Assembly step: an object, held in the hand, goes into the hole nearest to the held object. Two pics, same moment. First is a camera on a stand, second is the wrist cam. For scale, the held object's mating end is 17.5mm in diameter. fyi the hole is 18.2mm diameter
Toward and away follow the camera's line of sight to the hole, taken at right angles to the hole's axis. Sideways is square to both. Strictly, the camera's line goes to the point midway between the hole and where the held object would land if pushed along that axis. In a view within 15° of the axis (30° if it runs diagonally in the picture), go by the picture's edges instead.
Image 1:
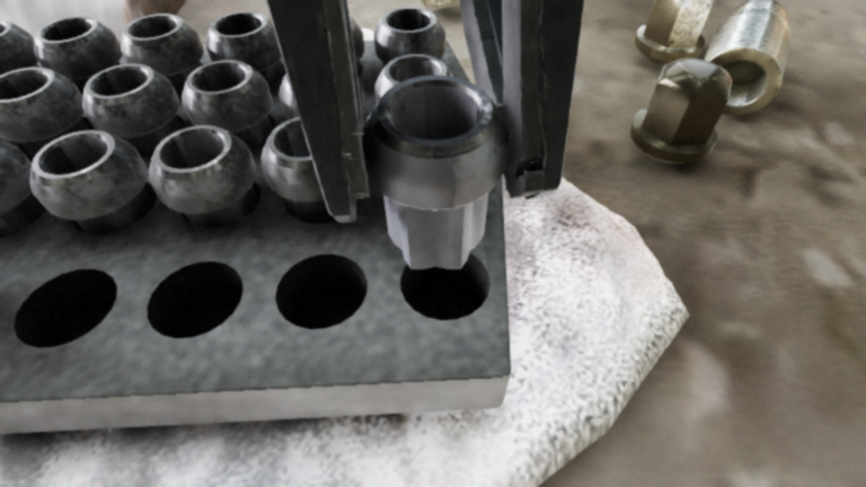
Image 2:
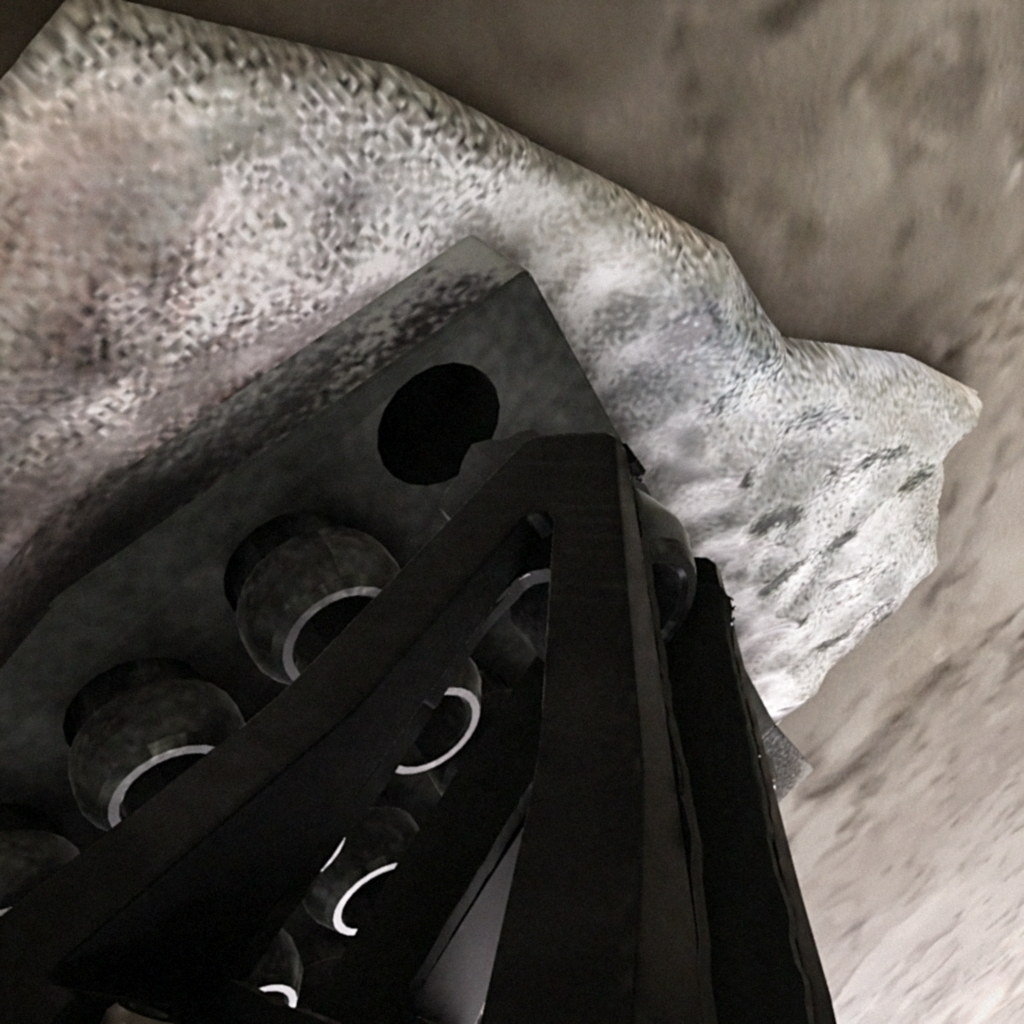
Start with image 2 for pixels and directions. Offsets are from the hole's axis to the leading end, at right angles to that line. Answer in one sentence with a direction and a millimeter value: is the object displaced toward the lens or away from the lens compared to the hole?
It is displaced 2 mm away from the lens.

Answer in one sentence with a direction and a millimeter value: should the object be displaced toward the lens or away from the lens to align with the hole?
It should be displaced 2 mm toward the lens.

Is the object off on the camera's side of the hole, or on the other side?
the other side

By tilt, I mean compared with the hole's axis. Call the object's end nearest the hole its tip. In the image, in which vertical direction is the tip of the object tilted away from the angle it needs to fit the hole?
Down
